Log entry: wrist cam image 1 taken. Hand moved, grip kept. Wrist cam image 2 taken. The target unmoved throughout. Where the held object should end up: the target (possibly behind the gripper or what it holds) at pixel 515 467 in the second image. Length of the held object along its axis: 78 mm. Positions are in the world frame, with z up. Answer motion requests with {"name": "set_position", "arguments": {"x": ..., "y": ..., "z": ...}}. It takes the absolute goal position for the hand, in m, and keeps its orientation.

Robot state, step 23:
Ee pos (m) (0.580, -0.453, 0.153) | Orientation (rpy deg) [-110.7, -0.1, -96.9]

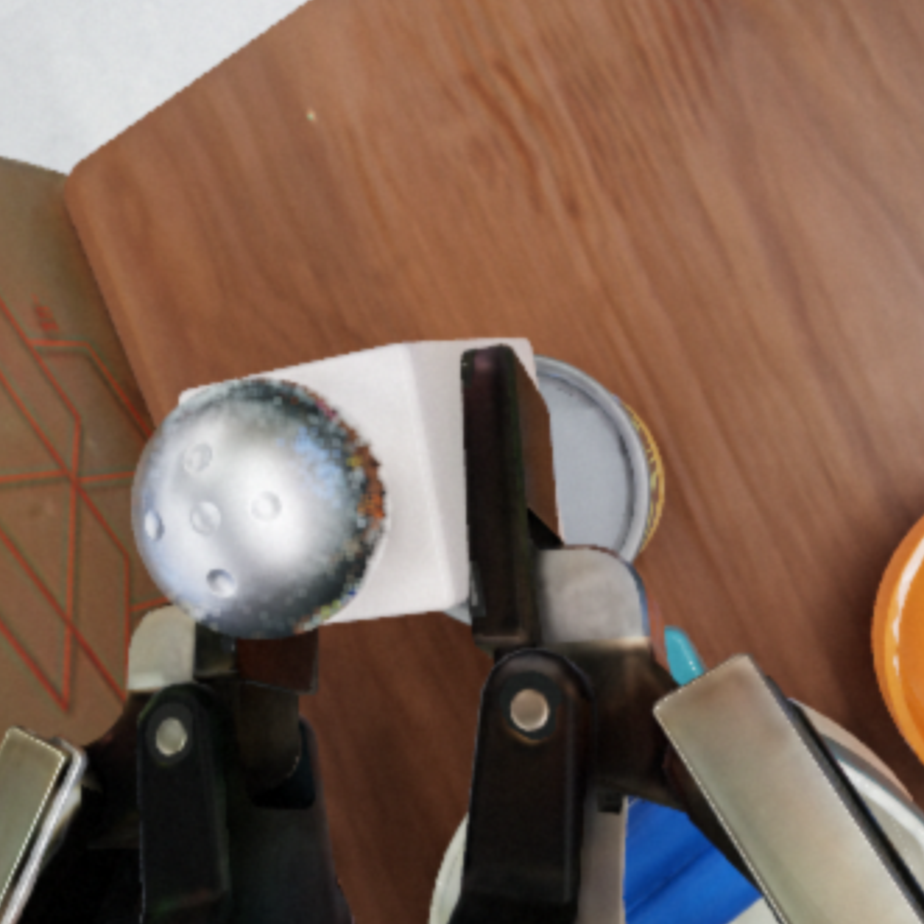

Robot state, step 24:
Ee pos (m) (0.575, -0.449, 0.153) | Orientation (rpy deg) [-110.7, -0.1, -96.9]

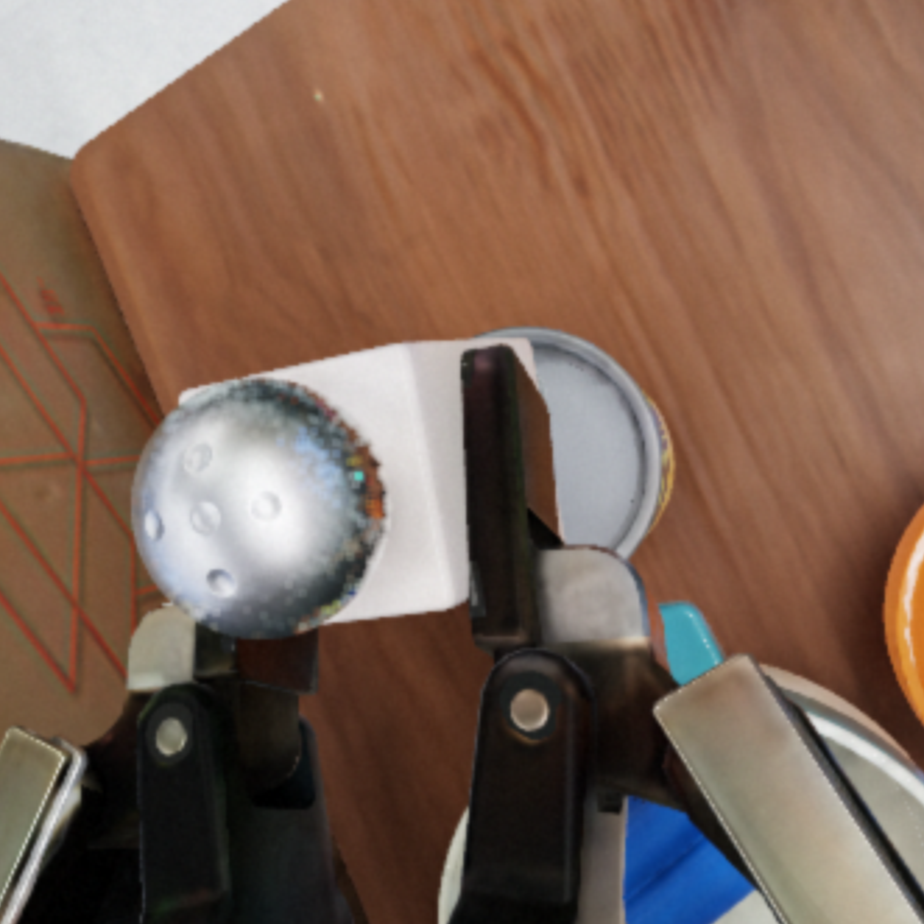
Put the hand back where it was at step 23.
{"name": "set_position", "arguments": {"x": 0.580, "y": -0.453, "z": 0.153}}
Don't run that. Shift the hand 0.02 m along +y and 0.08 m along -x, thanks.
{"name": "set_position", "arguments": {"x": 0.495, "y": -0.429, "z": 0.153}}
